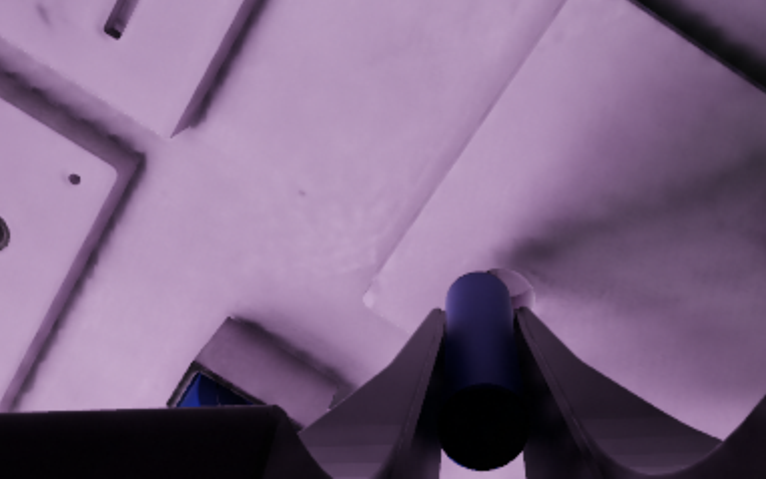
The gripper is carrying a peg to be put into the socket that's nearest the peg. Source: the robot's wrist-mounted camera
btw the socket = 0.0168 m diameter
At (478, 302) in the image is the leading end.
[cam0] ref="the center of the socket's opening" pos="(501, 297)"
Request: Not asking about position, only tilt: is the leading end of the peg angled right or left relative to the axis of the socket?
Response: Left

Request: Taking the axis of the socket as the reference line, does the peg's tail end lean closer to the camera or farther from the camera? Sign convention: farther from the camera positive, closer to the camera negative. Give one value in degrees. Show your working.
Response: Leading end at (478, 302)
30 mm back along its center line: (481, 368)
If it were straight, that would be at (459, 391)
The difference has a component of 23.6 px closer to the camera
At about 4.32 px/mm, that's 23.6 / 4.32 = 5.5 mm
Its tail end leans asin(5.5 / 30) = 11° that way, so its leading end points farther from the camera
=> -11

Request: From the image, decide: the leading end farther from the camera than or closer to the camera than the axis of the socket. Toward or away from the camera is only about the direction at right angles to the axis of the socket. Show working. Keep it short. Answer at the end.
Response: Leading end at (478, 302), socket at (501, 297)
Gap along the axis ≈ 15.2 mm
Pushed straight in, it lands at (485, 268)
Its miss has a component of 25.7 px closer to the camera
Scale that way ≈ 3.38 px/mm
Offset = 25.7 / 3.38 = 7.6 mm
=> Closer

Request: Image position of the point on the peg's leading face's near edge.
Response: (483, 270)

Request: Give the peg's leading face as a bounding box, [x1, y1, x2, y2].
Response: [445, 270, 510, 333]

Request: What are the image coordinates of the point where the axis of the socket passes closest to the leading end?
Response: (495, 333)
